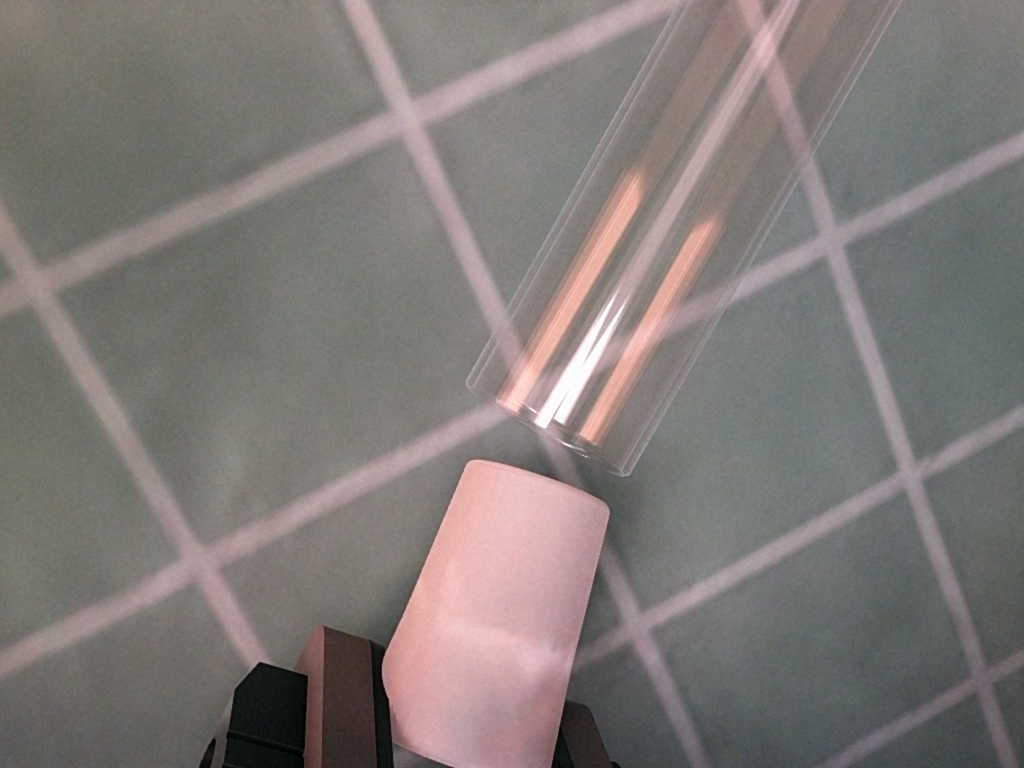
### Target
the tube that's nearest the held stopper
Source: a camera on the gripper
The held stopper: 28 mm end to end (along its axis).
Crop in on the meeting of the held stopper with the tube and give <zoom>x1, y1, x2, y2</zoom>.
<zoom>220, 180, 790, 750</zoom>
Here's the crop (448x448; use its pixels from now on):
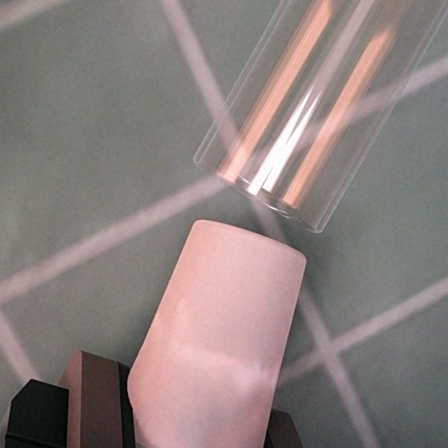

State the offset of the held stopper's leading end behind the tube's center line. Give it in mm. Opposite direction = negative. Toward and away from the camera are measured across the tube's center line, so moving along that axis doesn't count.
-0.2

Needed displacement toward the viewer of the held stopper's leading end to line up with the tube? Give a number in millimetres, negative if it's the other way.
-0.2

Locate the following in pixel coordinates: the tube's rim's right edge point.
(315, 229)

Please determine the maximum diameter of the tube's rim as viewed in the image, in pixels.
135

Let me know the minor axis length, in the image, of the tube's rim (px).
11

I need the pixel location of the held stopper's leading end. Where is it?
(251, 238)

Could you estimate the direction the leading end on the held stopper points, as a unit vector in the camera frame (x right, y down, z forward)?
[0.32, -0.93, 0.20]

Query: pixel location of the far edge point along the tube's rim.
(259, 192)

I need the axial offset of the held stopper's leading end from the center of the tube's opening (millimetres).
5.2

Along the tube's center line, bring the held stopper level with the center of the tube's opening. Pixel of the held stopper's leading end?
(270, 204)

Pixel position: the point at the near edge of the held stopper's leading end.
(252, 231)

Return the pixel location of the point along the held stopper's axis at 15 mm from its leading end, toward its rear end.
(215, 347)

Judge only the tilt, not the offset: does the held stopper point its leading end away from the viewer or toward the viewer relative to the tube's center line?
away

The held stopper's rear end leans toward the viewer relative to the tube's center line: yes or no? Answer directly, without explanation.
yes

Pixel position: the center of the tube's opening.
(256, 196)
